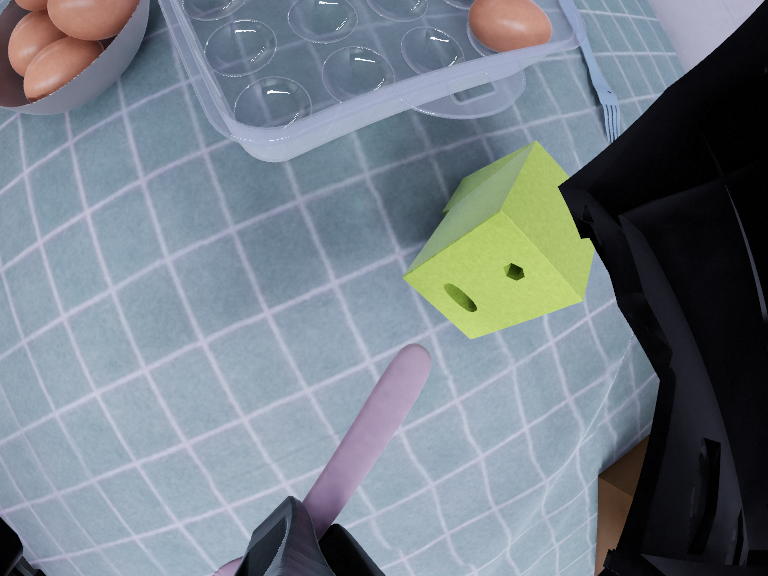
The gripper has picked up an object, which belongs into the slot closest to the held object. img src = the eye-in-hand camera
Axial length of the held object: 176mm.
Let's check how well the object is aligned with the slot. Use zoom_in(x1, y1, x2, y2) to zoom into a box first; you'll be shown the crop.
zoom_in(340, 250, 570, 480)
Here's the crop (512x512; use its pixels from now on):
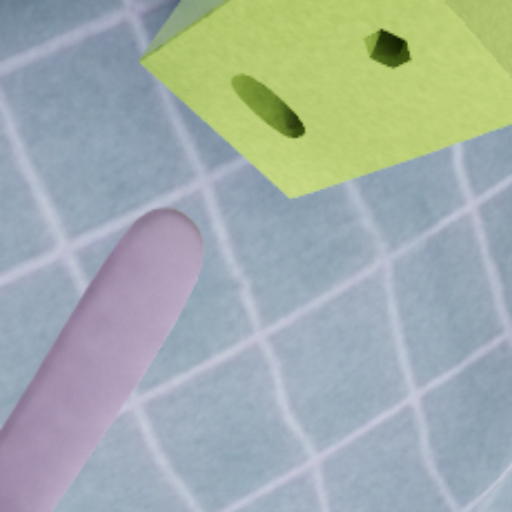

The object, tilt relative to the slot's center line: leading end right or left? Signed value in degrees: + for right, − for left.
0.8

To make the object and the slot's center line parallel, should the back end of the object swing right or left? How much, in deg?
right, 0.8 deg

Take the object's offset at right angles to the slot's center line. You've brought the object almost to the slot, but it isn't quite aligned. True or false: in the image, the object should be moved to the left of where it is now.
False

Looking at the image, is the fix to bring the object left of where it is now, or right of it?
The fix is to bring it right.

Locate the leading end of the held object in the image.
(185, 216)

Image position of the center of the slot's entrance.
(268, 106)

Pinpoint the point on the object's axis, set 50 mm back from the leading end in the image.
(30, 457)

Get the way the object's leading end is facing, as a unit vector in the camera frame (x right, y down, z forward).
[0.52, -0.69, 0.50]

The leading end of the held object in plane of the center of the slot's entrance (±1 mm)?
no

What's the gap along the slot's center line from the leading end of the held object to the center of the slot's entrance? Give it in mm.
29 mm

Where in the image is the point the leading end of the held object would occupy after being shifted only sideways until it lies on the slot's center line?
(201, 224)

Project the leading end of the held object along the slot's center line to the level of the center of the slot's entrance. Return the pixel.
(254, 99)
